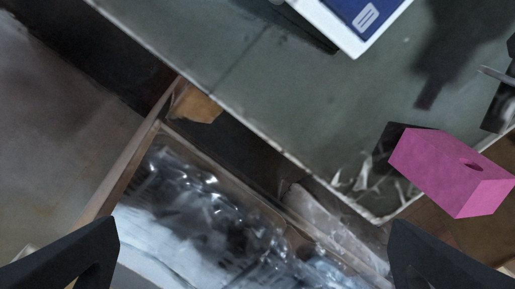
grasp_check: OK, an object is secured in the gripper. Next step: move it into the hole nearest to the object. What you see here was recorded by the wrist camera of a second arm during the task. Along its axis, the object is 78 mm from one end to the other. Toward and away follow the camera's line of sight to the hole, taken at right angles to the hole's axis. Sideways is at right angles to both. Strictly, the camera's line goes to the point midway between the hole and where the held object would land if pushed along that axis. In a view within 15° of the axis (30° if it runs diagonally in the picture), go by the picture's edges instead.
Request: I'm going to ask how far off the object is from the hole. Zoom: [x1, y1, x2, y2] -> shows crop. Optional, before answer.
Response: [395, 60, 515, 180]
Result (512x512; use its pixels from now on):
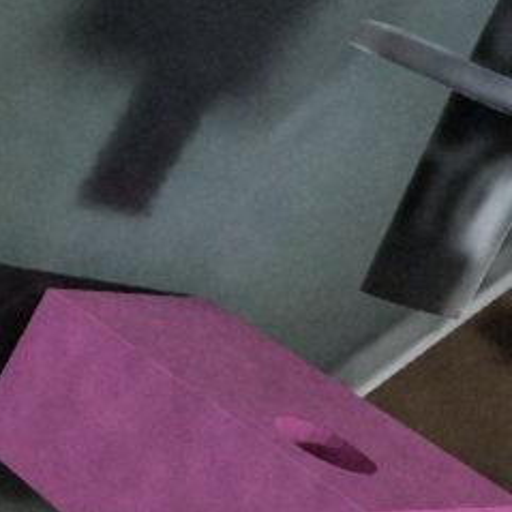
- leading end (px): (408, 305)
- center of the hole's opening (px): (325, 445)
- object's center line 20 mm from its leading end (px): (460, 198)
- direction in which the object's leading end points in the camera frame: [-0.25, 0.92, 0.31]
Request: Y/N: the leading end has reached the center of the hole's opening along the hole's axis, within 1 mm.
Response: no
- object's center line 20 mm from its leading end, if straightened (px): (475, 205)
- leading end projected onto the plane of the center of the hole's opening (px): (316, 442)
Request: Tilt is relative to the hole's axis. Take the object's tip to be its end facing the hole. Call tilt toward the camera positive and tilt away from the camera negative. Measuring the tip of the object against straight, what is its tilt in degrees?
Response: +7°
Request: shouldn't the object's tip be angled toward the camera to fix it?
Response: no
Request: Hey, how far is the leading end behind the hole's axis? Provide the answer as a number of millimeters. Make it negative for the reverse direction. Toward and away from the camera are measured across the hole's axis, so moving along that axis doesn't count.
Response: -1.4
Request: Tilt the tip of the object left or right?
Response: Left
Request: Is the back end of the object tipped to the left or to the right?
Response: left
